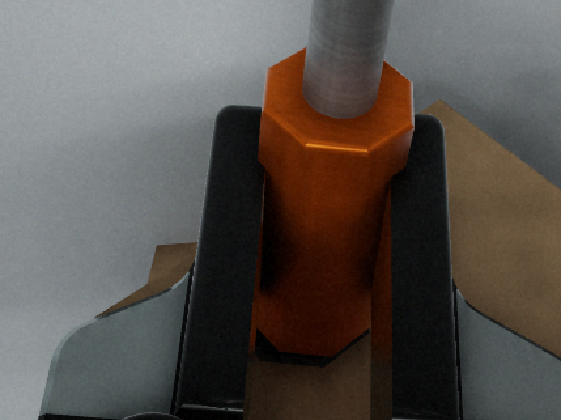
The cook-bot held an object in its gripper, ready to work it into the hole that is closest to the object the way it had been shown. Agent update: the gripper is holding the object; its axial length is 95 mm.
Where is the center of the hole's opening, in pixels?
(296, 299)

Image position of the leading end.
(308, 303)

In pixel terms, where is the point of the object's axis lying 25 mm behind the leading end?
(326, 181)

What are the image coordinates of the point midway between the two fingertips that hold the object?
(324, 157)

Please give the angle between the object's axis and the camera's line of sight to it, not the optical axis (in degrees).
33

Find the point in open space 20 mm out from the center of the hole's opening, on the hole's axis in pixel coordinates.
(308, 201)

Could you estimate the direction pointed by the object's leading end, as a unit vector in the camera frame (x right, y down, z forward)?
[-0.06, 0.74, 0.67]

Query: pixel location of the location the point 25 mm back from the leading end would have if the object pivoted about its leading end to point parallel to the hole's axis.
(325, 175)

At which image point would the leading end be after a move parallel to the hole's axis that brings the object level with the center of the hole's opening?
(306, 313)

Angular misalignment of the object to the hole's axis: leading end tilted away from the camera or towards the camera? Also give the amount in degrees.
2° away

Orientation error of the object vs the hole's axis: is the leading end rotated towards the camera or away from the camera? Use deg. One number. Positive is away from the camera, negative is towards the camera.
2

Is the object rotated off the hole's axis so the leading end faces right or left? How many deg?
1° left
